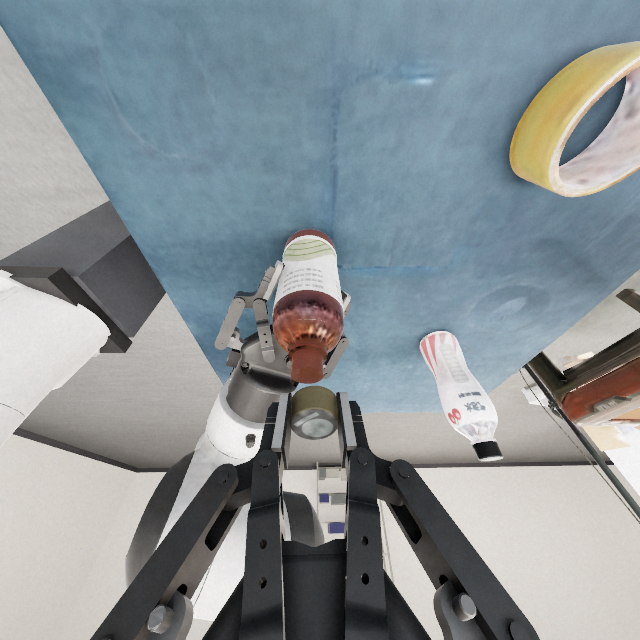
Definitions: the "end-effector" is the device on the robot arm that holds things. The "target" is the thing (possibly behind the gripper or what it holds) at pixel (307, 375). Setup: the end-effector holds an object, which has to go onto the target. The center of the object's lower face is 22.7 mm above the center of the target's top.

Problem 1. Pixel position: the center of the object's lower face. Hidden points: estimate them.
(314, 402)
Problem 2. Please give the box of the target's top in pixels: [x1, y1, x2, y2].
[290, 367, 323, 383]
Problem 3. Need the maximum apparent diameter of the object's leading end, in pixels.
46
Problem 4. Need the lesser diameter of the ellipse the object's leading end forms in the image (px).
32
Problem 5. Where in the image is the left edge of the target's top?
(290, 375)
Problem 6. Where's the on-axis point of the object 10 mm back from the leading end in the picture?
(314, 414)
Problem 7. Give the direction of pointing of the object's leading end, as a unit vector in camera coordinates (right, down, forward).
[-0.02, -0.48, 0.88]
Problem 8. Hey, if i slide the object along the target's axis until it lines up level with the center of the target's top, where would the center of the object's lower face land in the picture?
(314, 372)
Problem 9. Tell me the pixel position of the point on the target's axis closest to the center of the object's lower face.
(306, 405)
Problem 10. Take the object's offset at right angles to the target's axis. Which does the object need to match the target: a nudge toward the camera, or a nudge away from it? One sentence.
It needs a nudge away from the camera.
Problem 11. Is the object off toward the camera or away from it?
toward
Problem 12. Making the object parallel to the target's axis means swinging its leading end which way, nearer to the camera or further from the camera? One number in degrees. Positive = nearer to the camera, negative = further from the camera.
18
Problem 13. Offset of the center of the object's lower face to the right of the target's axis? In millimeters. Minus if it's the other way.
5
